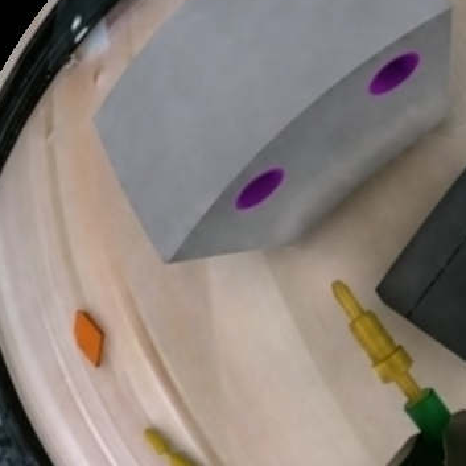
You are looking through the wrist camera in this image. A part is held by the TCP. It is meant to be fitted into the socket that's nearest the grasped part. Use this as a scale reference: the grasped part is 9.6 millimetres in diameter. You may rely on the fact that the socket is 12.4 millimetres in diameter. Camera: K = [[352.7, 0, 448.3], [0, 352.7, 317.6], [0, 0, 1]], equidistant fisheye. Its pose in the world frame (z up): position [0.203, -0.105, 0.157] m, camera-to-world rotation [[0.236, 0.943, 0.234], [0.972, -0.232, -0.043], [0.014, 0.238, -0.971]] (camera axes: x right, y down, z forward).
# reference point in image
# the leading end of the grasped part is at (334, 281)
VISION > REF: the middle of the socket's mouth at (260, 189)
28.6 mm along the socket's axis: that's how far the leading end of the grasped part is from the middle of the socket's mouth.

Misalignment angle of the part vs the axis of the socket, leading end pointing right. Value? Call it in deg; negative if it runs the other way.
5
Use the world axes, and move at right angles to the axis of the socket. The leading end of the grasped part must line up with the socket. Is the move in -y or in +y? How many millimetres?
1.5 mm +y
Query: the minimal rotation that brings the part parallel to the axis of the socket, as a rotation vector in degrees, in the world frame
[-1, 2, 4]
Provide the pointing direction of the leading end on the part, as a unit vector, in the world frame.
[-0.94, -0.34, -0.05]
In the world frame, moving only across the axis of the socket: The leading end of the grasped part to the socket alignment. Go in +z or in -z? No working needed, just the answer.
+z
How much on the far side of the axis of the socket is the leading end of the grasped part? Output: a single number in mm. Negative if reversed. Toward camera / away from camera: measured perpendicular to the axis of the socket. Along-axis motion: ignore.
6.8
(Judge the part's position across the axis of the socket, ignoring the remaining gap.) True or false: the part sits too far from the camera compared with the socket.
True
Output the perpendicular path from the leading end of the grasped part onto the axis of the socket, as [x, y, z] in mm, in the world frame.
[-0.7, 1.5, 6.6]
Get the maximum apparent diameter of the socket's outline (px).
52
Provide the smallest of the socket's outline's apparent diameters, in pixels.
20
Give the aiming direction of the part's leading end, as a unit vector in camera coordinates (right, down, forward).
[-0.55, -0.82, -0.16]
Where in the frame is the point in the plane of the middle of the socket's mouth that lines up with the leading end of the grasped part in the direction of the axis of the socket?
(268, 196)
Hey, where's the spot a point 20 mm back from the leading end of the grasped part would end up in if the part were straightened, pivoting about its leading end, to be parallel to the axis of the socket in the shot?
(385, 343)
